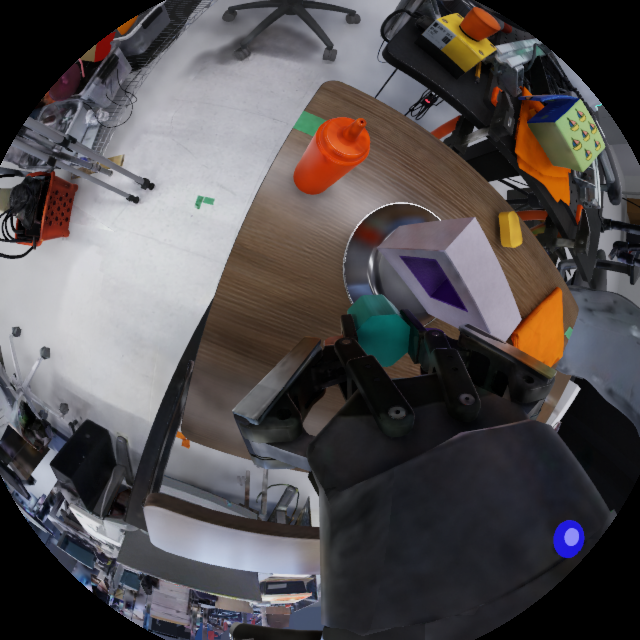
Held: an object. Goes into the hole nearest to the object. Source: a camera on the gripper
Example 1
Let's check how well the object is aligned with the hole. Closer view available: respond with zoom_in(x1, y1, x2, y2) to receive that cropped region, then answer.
zoom_in(340, 230, 520, 410)
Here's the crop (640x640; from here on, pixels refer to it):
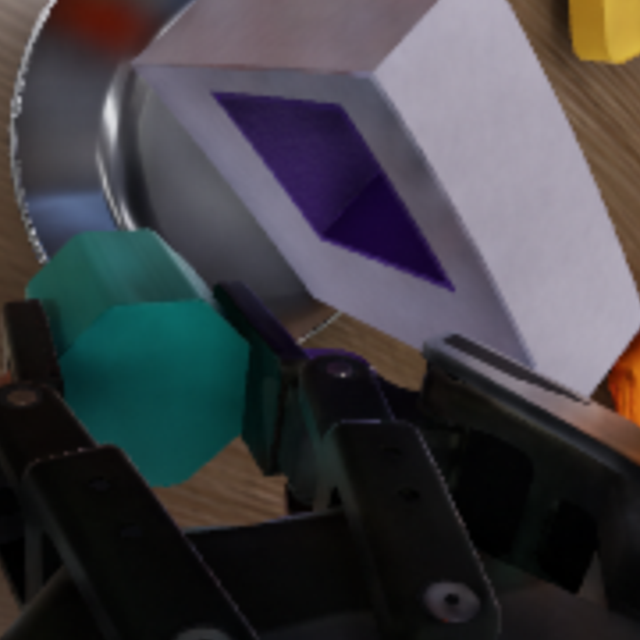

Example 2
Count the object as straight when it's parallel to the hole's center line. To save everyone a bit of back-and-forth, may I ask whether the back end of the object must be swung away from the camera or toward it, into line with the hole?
Toward

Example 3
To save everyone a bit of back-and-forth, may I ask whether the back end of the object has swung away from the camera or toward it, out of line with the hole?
Away

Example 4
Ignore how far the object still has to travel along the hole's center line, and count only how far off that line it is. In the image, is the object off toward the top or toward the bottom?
Top

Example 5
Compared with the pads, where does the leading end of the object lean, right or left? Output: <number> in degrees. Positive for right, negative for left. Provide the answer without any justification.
45.8

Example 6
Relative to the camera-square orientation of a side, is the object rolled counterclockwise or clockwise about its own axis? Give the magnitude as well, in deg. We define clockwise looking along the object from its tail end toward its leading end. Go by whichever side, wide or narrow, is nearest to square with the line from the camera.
clockwise, 26.3°
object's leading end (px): (200,284)
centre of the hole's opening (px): (328,183)
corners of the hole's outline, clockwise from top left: (217,97), (339,112), (446,284), (320,235)
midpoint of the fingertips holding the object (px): (127,333)
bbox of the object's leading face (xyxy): [146, 223, 262, 357]
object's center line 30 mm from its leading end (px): (91,389)
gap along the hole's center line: 32 mm
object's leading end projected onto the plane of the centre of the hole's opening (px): (310,170)
